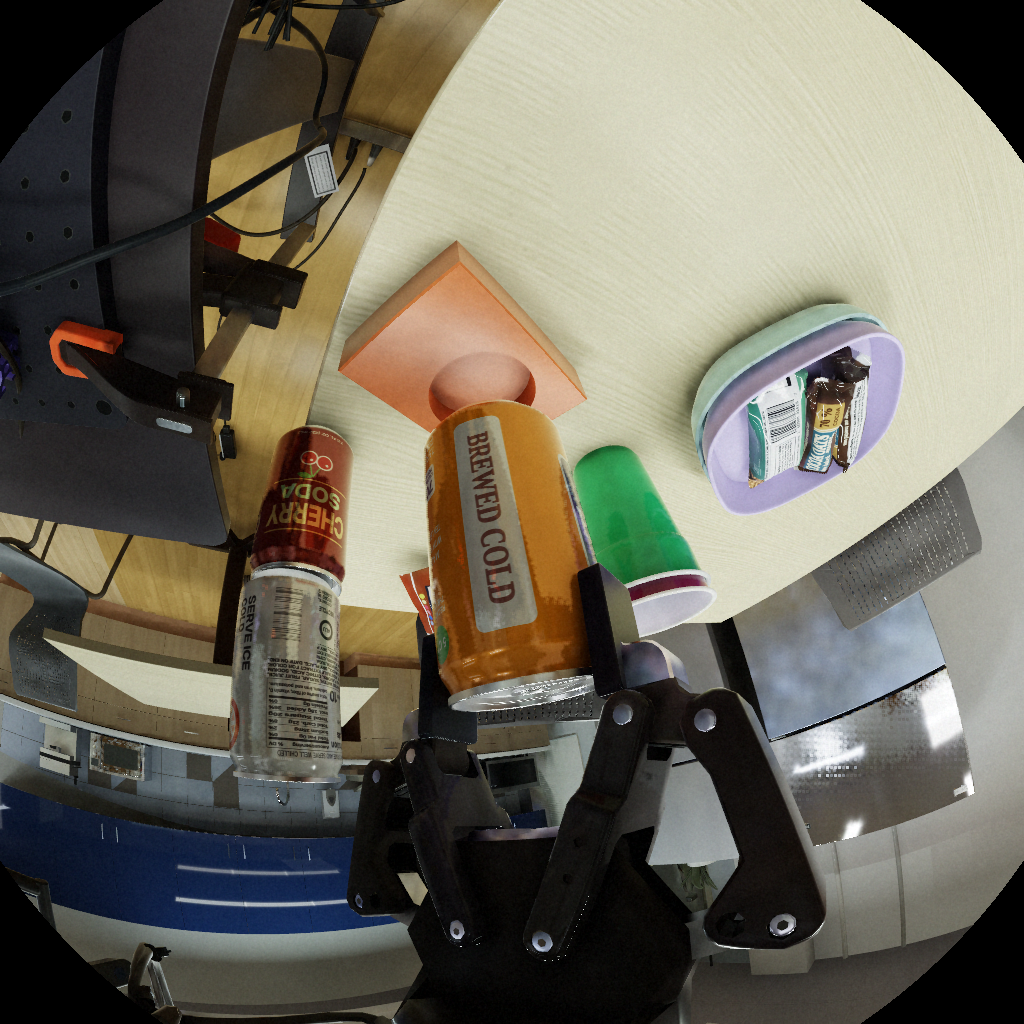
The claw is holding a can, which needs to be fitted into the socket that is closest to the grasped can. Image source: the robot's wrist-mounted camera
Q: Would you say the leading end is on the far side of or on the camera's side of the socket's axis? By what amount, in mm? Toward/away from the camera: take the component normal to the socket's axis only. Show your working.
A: Leading end at [489, 438], socket at [482, 395]
Gap along the axis ≈ 52.5 mm
Pushed straight in, it lands at [478, 365]
Its miss has a component of 30.3 px towards the camera
Scale that way ≈ 1.46 px/mm
Offset = 30.3 / 1.46 = 20.8 mm
So: camera's side, 20.8 mm
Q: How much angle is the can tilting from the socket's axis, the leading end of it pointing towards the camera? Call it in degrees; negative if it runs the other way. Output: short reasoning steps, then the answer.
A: If it were straight, the can would be seen about 47° from end-on
It's seen about 48° from end-on
Its rear end leans 48 - 47 = 1° away from the camera, so its leading end points towards the camera
So: 1
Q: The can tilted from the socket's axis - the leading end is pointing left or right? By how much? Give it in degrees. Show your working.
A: Leading end at [489, 438]
50 mm back along its center line: [508, 541]
If it were straight, that would be at [506, 540]
The difference has a component of 1.9 px right
At about 2.79 px/mm, that's 1.9 / 2.79 = 0.7 mm
Its rear end leans asin(0.7 / 50) = 1° that way, so its leading end points left
So: left, 1 degree
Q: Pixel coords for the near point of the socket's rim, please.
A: [475, 352]
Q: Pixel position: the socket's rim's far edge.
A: [488, 432]
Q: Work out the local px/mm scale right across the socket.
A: 1.8
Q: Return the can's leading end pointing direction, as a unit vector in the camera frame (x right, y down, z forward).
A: [-0.16, -0.84, 0.53]
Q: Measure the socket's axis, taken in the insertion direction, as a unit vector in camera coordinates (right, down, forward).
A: [-0.15, -0.82, 0.55]
